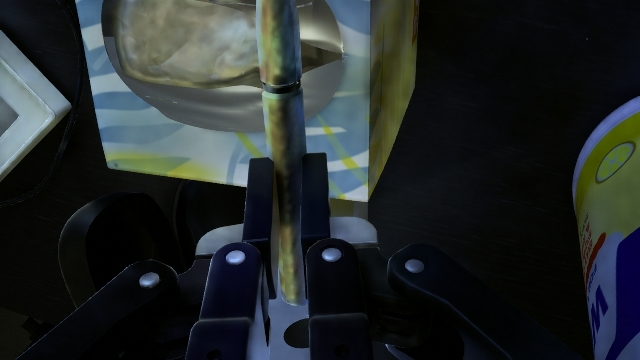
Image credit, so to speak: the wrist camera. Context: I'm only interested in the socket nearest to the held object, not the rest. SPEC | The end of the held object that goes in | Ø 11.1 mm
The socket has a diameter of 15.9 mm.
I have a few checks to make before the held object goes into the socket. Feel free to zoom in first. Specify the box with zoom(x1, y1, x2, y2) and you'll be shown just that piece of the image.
zoom(230, 150, 440, 360)
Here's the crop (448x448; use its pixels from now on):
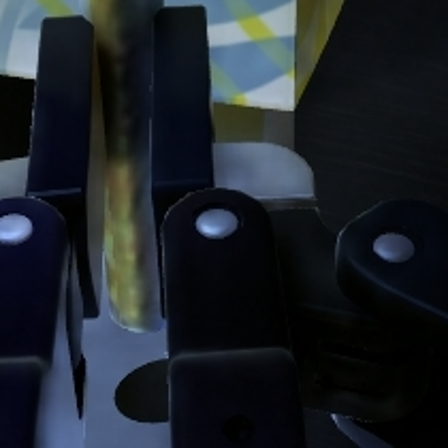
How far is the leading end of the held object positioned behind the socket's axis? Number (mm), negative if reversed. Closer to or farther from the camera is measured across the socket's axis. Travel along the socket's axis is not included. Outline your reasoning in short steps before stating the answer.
Leading end at [146, 312], socket at [163, 389]
Gap along the axis ≈ 16.9 mm
Pushed straight in, it lands at [165, 400]
Its miss has a component of 10.8 px toward the viewer
Scale that way ≈ 3.94 px/mm
Offset = 10.8 / 3.94 = 2.7 mm
=> -2.7
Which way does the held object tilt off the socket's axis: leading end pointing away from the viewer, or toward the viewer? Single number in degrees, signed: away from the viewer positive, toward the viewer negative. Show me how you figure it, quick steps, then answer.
If it were straight, the held object would be seen about 56° from end-on
It's seen about 49° from end-on
Its tail end leans 56 - 49 = 7° toward the viewer, so its leading end points away from the viewer
=> 7
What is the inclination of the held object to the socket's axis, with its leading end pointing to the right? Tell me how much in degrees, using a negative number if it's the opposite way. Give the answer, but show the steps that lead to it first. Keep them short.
Leading end at [146, 312]
50 mm back along its center line: [123, 27]
If it were straight, that would be at [79, 14]
The difference has a component of 39.6 px to the right
At about 7.38 px/mm, that's 39.6 / 7.38 = 5.4 mm
Its tail end leans asin(5.4 / 50) = 6° that way, so its leading end points to the left
=> -6
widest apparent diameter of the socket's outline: 101 px
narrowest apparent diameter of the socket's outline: 62 px
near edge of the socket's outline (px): [170, 421]
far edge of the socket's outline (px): [156, 360]
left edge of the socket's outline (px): [114, 401]
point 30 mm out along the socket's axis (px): [128, 230]
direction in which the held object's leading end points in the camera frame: [0.04, 0.86, 0.52]
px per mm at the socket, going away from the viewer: 3.9
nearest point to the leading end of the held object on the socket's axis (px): [144, 302]
